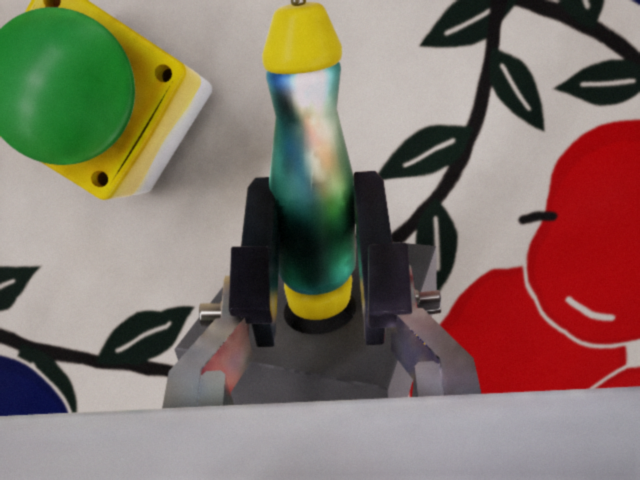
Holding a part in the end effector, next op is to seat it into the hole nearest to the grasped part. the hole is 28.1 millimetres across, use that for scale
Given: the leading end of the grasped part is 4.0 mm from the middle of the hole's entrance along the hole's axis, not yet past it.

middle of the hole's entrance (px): (319, 308)
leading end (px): (319, 303)
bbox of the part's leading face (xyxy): [289, 285, 349, 322]
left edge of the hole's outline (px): (282, 314)
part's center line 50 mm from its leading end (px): (303, 180)
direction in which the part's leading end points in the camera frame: [0.11, 0.86, 0.49]
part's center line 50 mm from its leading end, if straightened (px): (302, 184)
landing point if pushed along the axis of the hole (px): (321, 311)
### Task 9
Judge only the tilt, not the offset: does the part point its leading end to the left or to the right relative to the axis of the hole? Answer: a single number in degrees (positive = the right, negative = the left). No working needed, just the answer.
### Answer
-1
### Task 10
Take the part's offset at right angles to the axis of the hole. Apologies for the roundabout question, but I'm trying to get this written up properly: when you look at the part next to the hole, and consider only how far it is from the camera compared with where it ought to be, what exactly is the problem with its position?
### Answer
It's too close to the camera
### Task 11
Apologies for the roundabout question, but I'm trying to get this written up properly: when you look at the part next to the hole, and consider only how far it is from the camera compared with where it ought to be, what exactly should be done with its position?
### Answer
Move it farther from the camera
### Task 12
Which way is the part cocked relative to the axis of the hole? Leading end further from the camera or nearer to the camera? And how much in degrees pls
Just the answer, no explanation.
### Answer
nearer, 3°
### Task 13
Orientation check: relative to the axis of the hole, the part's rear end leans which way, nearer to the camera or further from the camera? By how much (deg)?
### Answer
further, 3°
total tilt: 3°
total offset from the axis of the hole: 1.8 mm
